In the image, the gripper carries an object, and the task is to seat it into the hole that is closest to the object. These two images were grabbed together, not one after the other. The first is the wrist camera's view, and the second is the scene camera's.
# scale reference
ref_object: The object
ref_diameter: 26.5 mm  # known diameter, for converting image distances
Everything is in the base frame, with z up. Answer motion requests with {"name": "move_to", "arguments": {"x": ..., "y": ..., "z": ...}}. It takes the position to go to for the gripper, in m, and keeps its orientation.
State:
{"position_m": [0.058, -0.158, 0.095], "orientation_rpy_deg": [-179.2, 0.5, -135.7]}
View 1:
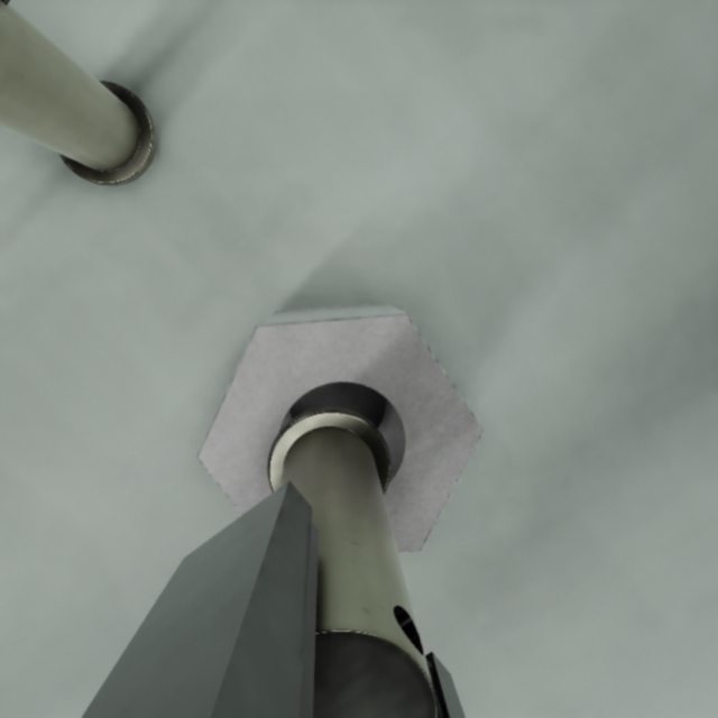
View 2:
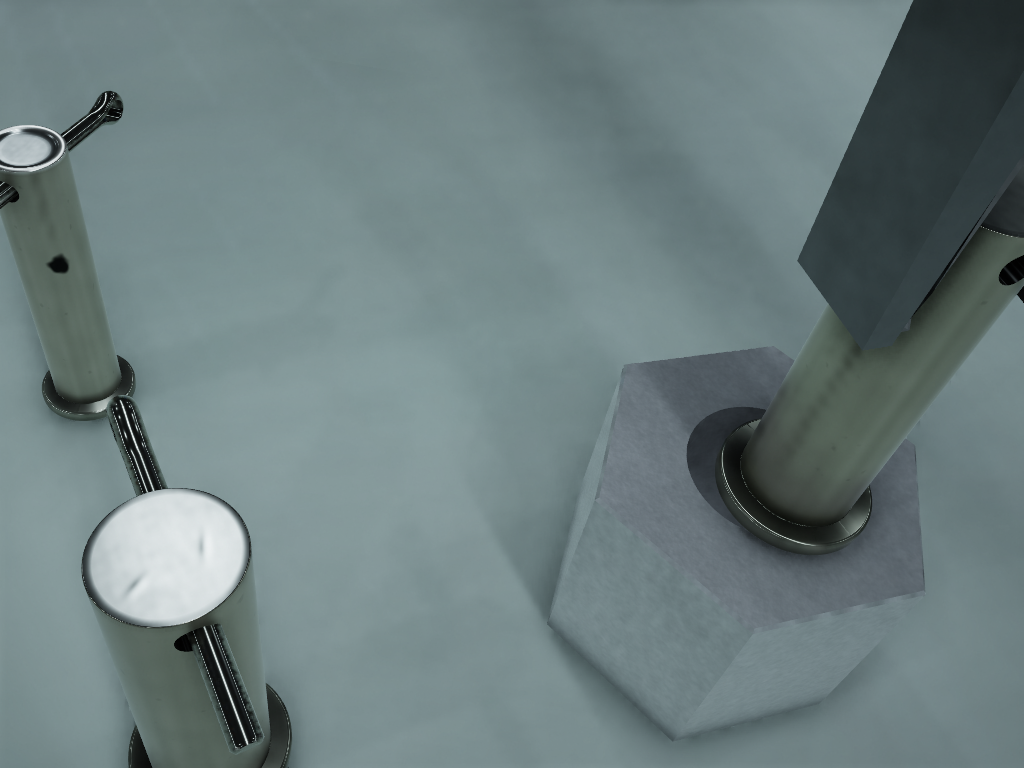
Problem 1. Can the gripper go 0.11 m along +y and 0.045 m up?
{"name": "move_to", "arguments": {"x": 0.058, "y": -0.048, "z": 0.140}}

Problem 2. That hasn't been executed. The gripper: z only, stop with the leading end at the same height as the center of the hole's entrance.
{"name": "move_to", "arguments": {"x": 0.058, "y": -0.158, "z": 0.094}}
